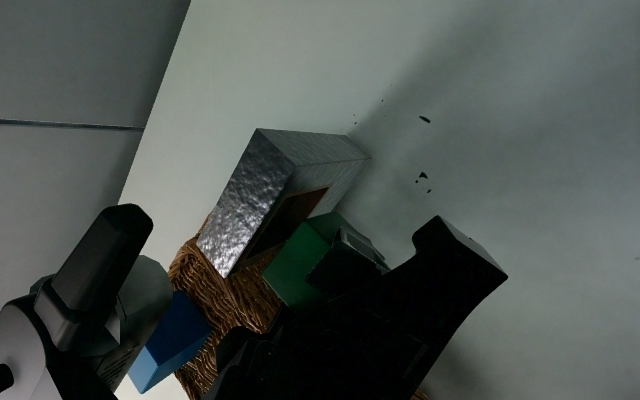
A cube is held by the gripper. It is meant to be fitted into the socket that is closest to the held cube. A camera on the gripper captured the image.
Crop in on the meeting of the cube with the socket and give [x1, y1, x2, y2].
[210, 130, 380, 300]
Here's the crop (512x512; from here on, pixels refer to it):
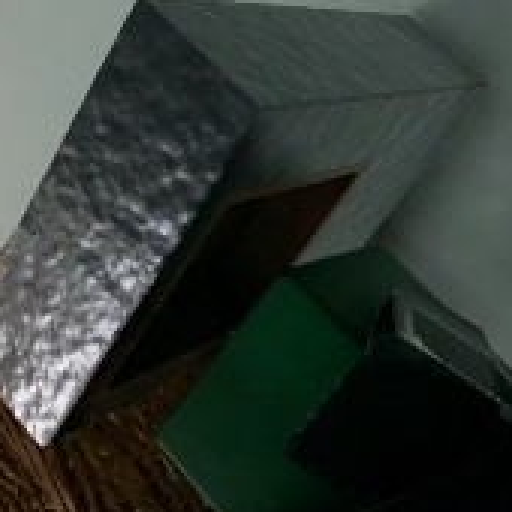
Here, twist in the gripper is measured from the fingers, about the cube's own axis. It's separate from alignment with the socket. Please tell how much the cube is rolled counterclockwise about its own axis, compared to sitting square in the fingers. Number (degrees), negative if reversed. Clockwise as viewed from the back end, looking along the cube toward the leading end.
-1
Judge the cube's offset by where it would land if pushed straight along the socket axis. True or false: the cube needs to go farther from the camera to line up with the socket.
False
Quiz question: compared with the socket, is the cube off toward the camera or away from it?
Away from it
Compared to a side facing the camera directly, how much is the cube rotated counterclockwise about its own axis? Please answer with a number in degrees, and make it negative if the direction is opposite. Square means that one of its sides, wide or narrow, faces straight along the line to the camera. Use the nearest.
28
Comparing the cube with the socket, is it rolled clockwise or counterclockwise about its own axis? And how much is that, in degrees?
clockwise, 7 degrees
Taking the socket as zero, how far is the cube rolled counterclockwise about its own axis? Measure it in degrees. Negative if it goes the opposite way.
-7
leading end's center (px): [271, 330]
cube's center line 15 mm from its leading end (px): [317, 379]
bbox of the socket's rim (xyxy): [104, 170, 361, 392]
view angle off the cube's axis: 77 degrees
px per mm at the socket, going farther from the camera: 1.3
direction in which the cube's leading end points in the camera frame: [-0.69, -0.67, 0.26]
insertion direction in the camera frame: [-0.70, -0.67, 0.27]
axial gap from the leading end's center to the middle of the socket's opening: 11.3 mm
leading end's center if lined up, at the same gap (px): [276, 310]
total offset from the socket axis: 11.2 mm
